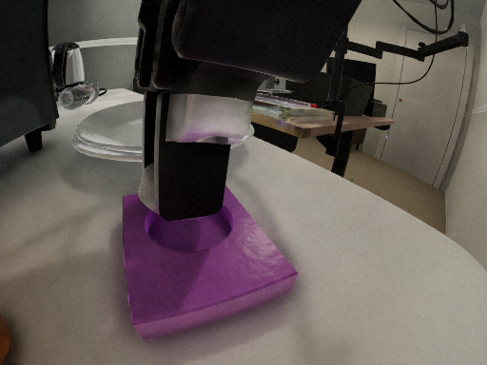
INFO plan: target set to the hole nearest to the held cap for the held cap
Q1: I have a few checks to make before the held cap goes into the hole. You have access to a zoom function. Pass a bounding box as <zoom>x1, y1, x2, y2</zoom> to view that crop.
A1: <zoom>100, 120, 290, 310</zoom>
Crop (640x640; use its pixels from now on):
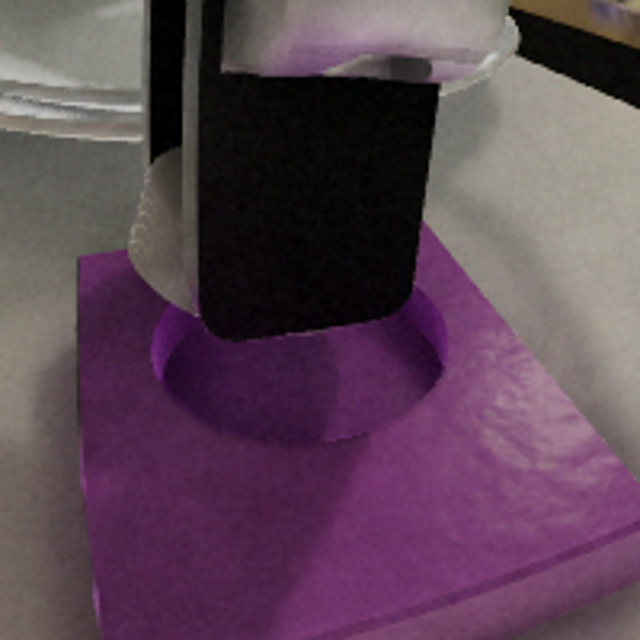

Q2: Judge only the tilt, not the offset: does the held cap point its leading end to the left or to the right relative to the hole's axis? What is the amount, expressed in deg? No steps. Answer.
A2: 17 degrees left

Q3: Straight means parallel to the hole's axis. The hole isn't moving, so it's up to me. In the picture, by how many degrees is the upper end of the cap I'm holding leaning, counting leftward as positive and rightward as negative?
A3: -17°

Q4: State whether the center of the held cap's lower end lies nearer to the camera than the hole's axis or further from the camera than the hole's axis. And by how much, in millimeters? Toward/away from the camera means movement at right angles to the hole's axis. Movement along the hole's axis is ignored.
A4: 7.4 mm further

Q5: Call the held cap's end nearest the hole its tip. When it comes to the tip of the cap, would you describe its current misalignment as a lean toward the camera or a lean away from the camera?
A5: Toward
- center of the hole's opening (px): (299, 333)
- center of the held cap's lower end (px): (248, 266)
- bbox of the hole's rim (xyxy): [152, 253, 448, 443]
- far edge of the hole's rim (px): (290, 253)
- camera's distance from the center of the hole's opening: 8.3 cm
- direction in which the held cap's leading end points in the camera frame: [-0.34, 0.89, 0.30]
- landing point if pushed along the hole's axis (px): (251, 298)
